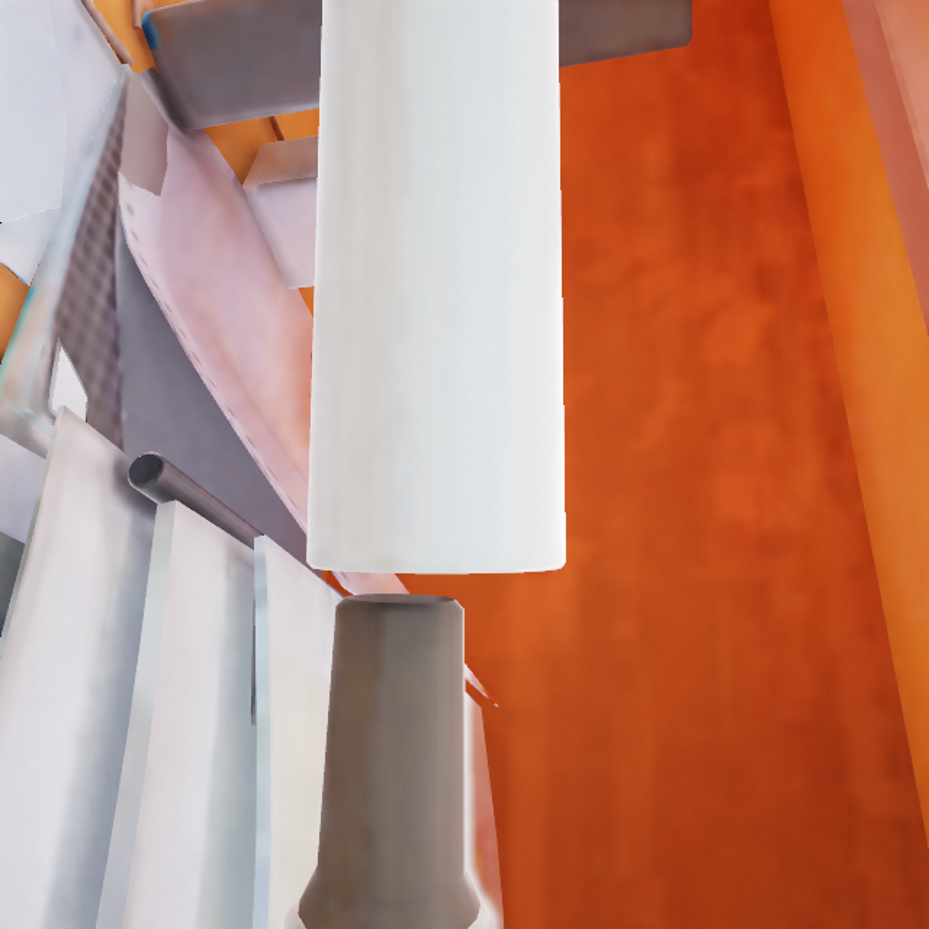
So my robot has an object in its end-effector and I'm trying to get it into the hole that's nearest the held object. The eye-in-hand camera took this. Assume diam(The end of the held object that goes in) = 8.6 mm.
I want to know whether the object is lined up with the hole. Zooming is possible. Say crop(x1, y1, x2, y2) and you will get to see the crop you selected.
crop(160, 349, 740, 929)
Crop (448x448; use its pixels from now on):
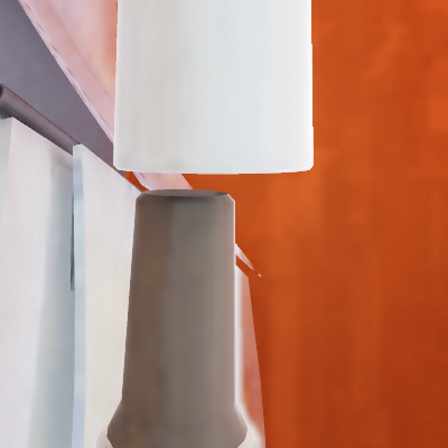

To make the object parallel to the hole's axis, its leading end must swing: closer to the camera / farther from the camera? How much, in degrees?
0 degrees

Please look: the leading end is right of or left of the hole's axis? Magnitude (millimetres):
2.2 mm left

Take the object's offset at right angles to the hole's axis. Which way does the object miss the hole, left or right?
left

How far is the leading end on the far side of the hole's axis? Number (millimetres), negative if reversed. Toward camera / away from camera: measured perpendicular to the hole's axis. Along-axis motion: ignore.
4.5

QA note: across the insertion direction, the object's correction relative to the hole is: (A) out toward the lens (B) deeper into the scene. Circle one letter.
A

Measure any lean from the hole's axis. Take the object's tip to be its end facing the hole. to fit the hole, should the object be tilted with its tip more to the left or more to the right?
left

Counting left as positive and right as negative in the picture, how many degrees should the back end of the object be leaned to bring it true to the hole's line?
-2°

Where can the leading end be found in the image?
(185,192)

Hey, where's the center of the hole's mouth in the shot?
(214,167)

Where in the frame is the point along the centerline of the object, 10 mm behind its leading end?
(181,316)

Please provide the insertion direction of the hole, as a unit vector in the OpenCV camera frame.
[0.00, -1.00, 0.09]

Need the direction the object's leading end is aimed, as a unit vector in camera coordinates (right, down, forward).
[0.03, -1.00, 0.09]

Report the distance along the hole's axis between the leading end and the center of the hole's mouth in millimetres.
2.3 mm

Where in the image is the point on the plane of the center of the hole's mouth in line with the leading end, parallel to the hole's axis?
(185,165)

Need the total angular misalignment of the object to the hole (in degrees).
2
